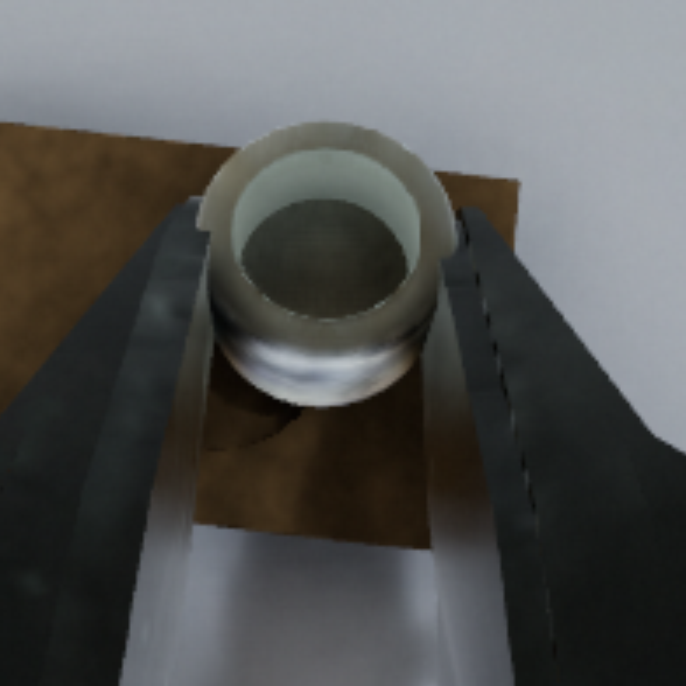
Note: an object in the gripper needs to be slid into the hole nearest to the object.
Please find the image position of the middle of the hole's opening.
(216,335)
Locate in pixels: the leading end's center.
(321,307)
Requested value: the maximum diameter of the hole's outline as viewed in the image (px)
229
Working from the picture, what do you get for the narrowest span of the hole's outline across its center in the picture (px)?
226
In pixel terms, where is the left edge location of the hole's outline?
(102,334)
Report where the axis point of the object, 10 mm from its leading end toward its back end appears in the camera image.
(325,243)
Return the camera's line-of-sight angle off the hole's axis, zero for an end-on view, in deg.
5
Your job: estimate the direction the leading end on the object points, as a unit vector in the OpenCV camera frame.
[-0.03, 0.44, 0.90]
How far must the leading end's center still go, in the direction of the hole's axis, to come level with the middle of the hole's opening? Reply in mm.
Unclear when looking along the axis: about 3 to 14 mm. A look from the side would help.
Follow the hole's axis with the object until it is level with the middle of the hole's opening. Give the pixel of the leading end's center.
(320,315)
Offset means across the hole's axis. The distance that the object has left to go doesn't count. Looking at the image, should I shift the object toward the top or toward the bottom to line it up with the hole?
Shift it toward the bottom of the image.
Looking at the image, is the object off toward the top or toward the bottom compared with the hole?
It's off toward the top of the image.
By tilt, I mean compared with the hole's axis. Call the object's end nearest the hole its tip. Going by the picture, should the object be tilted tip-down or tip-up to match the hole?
tip-up
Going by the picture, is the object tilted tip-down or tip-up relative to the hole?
tip-down
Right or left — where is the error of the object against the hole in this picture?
Right
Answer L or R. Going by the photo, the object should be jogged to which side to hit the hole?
L
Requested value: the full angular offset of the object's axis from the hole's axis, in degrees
17
